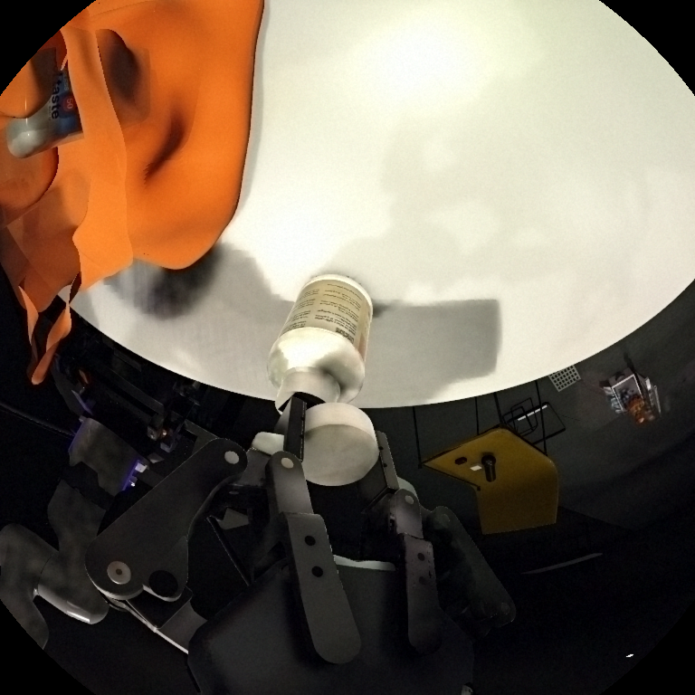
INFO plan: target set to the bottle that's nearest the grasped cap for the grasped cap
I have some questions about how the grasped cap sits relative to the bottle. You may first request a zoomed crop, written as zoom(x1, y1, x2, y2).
zoom(250, 320, 440, 510)
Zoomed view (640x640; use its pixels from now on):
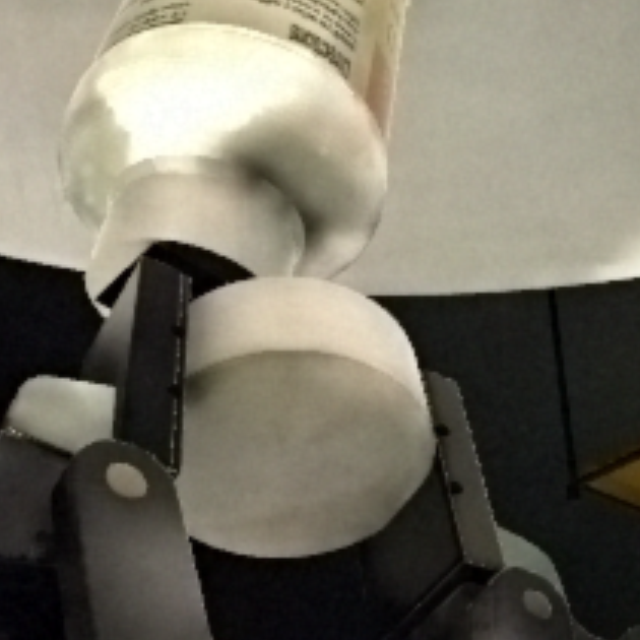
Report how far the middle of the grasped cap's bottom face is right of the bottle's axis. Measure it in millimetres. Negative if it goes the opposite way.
16.8
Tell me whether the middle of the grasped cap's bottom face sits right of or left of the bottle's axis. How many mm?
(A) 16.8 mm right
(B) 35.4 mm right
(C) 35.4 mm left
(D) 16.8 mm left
A
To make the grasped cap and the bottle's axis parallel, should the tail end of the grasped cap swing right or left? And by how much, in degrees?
8 degrees left
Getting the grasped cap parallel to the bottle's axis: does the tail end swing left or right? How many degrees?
8 degrees left
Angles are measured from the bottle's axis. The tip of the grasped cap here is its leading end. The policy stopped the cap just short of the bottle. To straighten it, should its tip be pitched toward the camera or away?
Its tip should be pitched toward the camera.
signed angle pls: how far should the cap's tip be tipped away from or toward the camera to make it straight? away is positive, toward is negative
-21°
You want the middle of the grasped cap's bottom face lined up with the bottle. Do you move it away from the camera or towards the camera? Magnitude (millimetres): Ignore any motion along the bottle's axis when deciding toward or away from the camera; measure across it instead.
3.7 mm away
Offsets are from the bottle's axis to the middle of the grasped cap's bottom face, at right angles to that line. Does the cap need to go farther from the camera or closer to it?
Farther from the camera, by 3.7 mm.
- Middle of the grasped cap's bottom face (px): [280, 389]
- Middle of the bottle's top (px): [181, 304]
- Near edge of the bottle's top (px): [191, 244]
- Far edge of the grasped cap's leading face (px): [260, 483]
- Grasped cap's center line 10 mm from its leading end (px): [283, 437]
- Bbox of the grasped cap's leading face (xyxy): [141, 276, 417, 483]
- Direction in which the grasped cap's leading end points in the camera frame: [-0.09, -0.40, 0.91]
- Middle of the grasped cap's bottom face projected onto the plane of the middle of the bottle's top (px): [294, 317]
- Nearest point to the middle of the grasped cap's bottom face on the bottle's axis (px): [162, 373]
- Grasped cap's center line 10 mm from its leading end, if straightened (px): [268, 451]
